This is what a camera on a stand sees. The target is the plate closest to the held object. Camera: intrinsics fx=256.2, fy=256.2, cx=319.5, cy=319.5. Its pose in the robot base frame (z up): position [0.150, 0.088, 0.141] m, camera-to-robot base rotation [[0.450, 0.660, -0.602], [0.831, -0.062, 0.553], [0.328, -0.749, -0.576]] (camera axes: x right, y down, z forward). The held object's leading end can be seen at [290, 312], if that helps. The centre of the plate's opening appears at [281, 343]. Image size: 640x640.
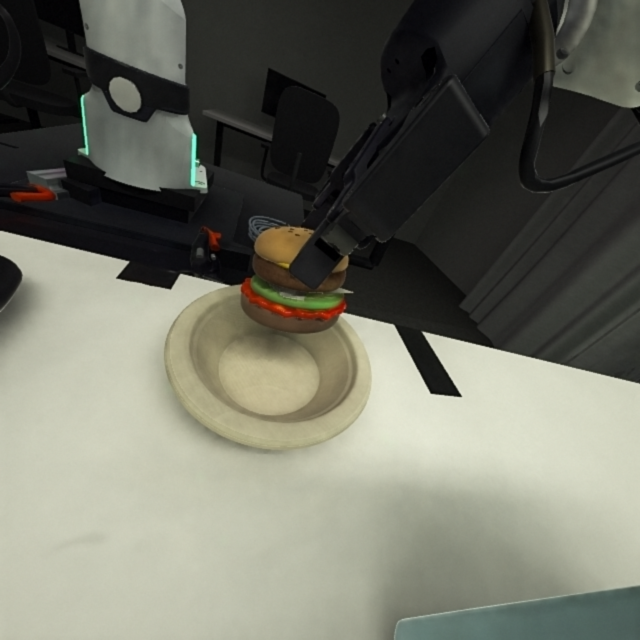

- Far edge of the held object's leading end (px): [296, 298]
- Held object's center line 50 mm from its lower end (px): [300, 248]
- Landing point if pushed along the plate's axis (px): [283, 332]
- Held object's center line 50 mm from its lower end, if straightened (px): [309, 256]
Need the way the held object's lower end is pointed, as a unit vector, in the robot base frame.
[0.26, 0.01, -0.97]
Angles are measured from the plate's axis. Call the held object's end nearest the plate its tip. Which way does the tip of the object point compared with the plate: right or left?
Right
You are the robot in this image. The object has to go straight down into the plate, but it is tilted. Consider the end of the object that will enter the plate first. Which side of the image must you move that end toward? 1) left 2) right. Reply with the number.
1
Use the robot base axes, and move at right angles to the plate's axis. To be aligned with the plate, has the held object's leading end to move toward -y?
Yes
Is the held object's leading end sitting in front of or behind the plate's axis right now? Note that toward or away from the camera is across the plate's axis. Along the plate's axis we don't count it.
Behind
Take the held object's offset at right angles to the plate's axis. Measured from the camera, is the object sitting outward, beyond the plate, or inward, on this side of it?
Outward
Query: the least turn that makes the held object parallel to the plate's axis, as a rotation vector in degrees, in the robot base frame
[-1, 15, 0]
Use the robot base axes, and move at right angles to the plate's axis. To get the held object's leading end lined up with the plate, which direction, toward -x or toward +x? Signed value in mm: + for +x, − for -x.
12.1
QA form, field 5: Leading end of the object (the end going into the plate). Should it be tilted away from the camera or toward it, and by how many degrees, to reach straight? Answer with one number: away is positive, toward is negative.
12°
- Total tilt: 15 degrees
